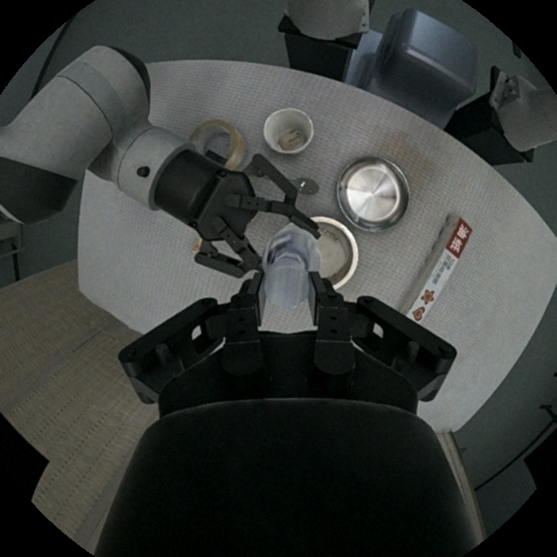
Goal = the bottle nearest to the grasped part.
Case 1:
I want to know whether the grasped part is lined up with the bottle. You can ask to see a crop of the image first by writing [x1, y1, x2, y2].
[220, 230, 320, 330]
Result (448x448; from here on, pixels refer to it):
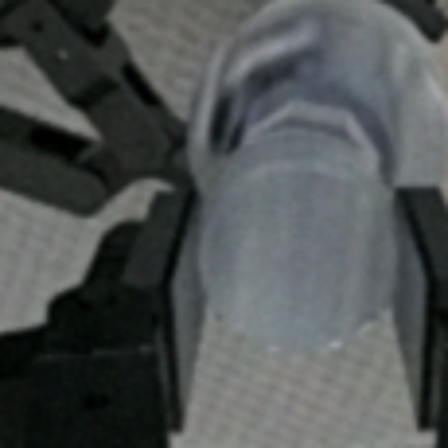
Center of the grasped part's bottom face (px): (296, 222)
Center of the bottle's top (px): (303, 188)
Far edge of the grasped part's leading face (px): (268, 306)
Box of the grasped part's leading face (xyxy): [200, 130, 392, 309]
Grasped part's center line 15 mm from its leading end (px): (298, 259)
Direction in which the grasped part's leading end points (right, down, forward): [0.02, -0.36, 0.93]
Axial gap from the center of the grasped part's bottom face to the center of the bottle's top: 0.0112 m
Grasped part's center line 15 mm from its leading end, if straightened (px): (286, 254)
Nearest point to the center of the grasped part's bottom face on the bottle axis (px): (296, 207)

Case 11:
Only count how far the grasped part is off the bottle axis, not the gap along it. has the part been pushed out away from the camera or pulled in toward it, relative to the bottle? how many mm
pushed out away from the camera, 2.4 mm

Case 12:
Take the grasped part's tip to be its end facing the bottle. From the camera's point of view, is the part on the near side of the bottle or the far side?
The far side.

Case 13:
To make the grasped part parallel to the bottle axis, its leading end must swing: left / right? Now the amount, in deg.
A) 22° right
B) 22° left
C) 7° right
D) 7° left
C

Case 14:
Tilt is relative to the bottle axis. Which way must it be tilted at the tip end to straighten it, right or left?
right
